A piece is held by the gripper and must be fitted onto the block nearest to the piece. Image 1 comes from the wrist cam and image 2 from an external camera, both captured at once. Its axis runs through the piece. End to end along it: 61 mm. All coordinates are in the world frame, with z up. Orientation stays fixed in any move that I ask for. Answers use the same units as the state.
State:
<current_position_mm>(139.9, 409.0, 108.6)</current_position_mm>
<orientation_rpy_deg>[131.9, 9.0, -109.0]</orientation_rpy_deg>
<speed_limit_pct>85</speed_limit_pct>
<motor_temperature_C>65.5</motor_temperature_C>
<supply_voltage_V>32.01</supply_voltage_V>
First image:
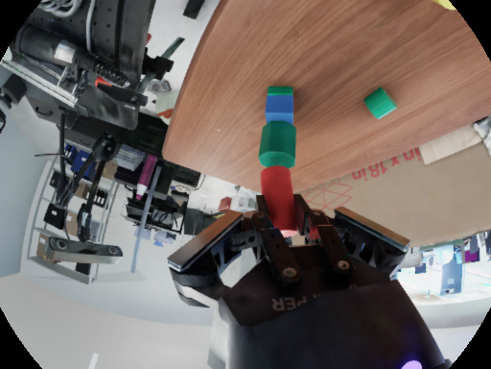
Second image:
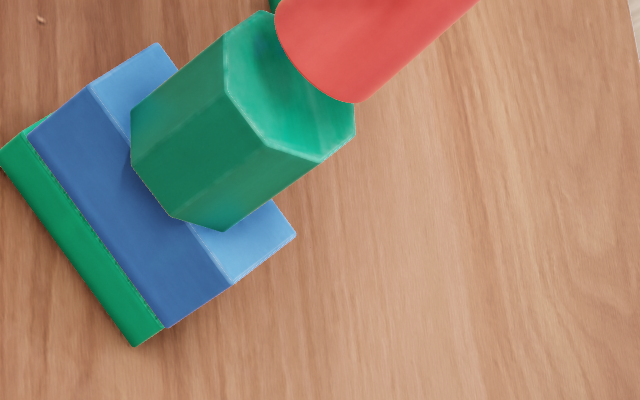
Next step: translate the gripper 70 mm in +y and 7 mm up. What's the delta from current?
(0.0, 70.0, 7.0)
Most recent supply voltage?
32.01 V
